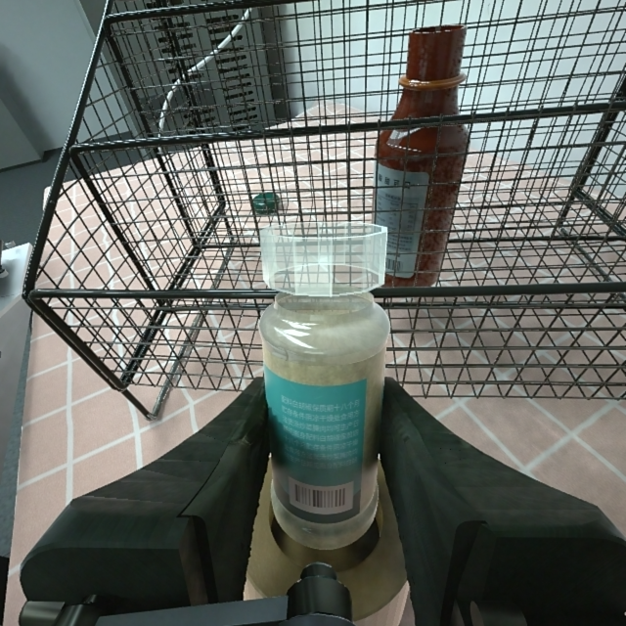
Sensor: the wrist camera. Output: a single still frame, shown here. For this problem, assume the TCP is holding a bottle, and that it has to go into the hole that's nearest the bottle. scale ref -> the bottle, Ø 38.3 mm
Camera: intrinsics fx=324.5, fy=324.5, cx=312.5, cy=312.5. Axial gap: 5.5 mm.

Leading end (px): [324, 499]
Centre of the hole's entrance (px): [325, 508]
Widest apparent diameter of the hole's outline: 116 px
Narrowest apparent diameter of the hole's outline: 110 px
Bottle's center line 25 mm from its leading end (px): [324, 447]
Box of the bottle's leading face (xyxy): [273, 460, 375, 552]
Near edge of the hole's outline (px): [323, 573]
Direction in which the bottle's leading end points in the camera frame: [0.01, 0.93, 0.37]
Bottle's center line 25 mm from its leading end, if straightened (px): [325, 450]
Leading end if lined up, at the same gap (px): [325, 498]
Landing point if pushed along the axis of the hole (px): [324, 509]
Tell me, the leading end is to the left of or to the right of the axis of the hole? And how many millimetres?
Left, 0.5 mm
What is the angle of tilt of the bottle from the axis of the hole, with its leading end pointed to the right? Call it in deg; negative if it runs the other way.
1
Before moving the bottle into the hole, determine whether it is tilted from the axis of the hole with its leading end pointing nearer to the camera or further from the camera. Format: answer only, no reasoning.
Nearer
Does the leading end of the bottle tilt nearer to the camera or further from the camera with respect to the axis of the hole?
Nearer
